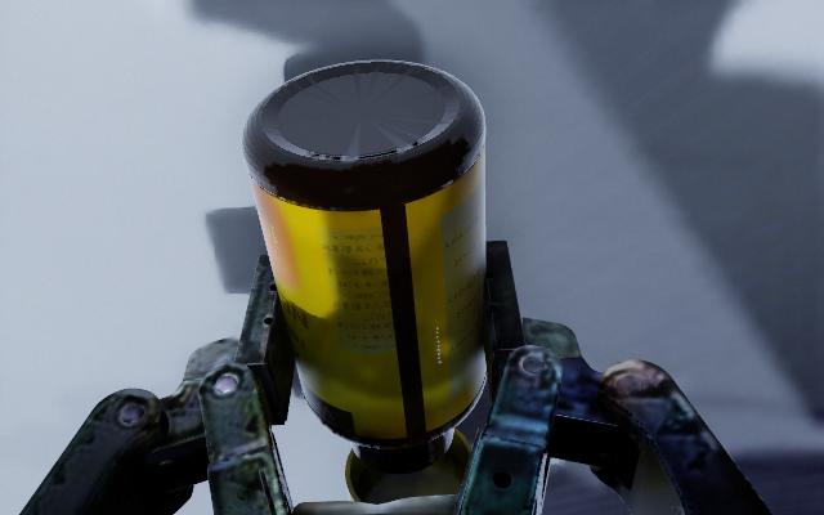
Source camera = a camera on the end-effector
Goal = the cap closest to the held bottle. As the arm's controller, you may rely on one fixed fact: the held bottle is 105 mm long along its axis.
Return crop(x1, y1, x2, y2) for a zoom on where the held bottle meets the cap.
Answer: crop(100, 15, 600, 515)
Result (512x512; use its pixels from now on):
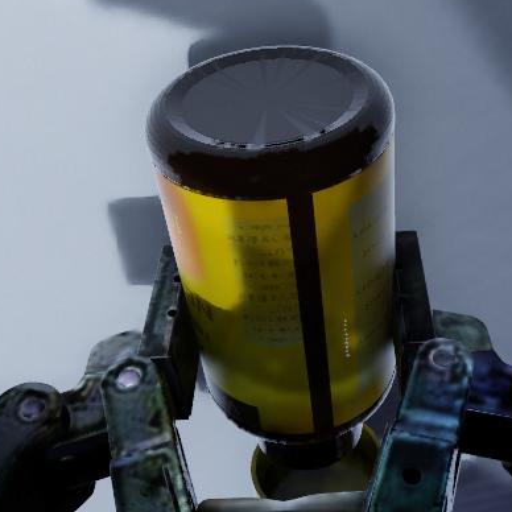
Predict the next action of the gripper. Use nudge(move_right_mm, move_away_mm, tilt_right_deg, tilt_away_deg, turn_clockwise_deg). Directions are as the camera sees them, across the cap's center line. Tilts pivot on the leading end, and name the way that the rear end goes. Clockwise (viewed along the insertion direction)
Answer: nudge(0.8, -0.4, -1, 2, 0)
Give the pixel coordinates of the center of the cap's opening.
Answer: [317, 461]
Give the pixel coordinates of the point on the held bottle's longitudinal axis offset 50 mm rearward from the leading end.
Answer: [292, 296]
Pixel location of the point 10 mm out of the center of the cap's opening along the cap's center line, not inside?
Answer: [313, 440]
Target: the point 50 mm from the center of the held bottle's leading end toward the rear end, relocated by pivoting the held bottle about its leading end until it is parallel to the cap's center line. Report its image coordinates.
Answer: [288, 292]
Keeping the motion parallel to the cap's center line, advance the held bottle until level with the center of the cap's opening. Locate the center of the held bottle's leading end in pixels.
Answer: [314, 460]
